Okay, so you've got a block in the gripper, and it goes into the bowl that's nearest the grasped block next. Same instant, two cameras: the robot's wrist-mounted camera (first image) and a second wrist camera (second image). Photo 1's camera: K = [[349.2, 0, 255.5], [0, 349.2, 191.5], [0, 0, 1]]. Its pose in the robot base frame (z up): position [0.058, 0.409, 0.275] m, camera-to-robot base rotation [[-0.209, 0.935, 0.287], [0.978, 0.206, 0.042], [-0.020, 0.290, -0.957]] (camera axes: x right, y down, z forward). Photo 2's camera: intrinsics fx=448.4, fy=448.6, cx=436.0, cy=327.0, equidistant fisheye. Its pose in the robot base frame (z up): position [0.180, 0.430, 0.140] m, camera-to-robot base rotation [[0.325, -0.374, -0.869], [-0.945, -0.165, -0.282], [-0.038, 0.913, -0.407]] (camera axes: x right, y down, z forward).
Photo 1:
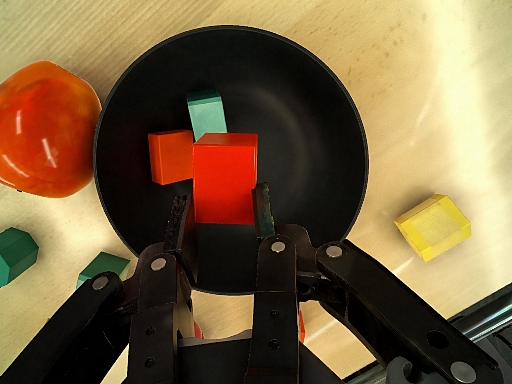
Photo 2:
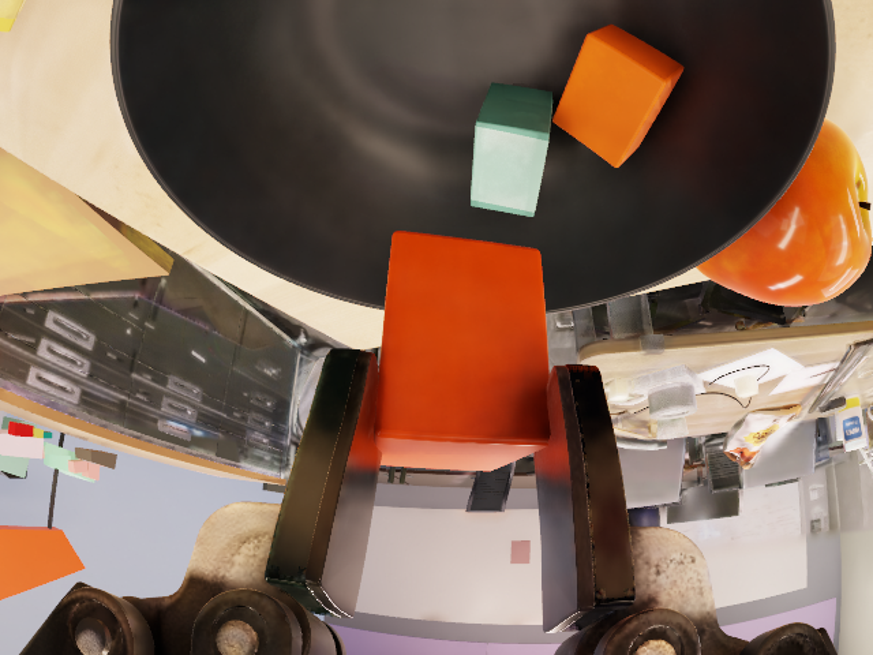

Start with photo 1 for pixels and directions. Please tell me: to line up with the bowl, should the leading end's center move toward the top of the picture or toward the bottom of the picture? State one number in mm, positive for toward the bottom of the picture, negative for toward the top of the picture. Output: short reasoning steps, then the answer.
Leading end at [231, 166], bowl at [230, 175]
Gap along the axis ≈ 26.8 mm
Pushed straight in, it lands at [235, 157]
Its miss has a component of 18.8 px toward the top of the picture
Scale that way ≈ 1.59 px/mm
Offset = 18.8 / 1.59 = 11.8 mm
So: 11.8
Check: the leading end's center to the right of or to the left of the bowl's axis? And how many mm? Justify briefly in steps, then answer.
Leading end at [231, 166], bowl at [230, 175]
Gap along the axis ≈ 26.8 mm
Pushed straight in, it lands at [235, 157]
Its miss has a component of 5.2 px right
Scale that way ≈ 1.63 px/mm
Offset = 5.2 / 1.63 = 3.2 mm
So: 3.2 mm right
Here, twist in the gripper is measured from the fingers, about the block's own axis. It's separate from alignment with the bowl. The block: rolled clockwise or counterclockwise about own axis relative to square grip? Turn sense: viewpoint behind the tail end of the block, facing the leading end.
clockwise
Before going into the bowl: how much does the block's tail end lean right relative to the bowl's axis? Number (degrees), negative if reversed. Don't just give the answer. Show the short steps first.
Leading end at [231, 166]
30 mm back along its center line: [225, 182]
If it were straight, that would be at [225, 181]
The difference has a component of 0.6 px right
At about 2.2 px/mm, that's 0.6 / 2.2 = 0.3 mm
Its tail end leans asin(0.3 / 30) = 1° that way, so its leading end points left
So: 1
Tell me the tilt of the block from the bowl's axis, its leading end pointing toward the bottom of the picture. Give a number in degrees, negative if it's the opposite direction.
-1
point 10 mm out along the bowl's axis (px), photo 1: [228, 179]
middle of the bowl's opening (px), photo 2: [476, 159]
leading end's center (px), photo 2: [452, 285]
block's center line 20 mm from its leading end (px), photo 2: [449, 374]
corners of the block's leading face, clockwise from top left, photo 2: [393, 227], [541, 247], [492, 326], [384, 315]
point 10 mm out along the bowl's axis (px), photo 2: [476, 192]
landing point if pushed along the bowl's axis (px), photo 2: [454, 191]
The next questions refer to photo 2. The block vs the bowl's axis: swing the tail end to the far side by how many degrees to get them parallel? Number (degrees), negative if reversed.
1
